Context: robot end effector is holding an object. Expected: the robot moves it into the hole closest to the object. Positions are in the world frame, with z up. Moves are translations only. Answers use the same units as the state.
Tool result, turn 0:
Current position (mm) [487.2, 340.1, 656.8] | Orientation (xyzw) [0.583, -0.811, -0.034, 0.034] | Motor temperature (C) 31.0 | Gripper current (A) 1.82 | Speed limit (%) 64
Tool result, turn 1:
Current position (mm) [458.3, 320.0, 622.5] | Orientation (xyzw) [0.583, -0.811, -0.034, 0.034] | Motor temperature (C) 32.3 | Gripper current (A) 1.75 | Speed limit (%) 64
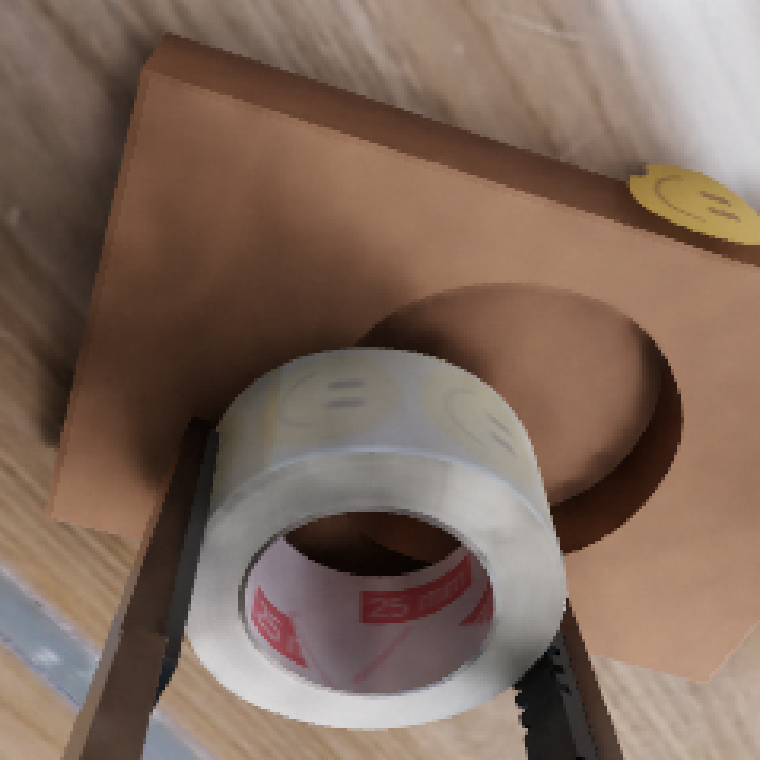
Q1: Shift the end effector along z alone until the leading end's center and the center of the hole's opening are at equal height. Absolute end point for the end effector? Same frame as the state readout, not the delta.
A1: [458.3, 320.0, 620.3]

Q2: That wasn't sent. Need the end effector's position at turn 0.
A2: [487.2, 340.1, 656.8]

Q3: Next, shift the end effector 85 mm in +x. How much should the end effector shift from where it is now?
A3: [85.0, 0.0, 0.0]
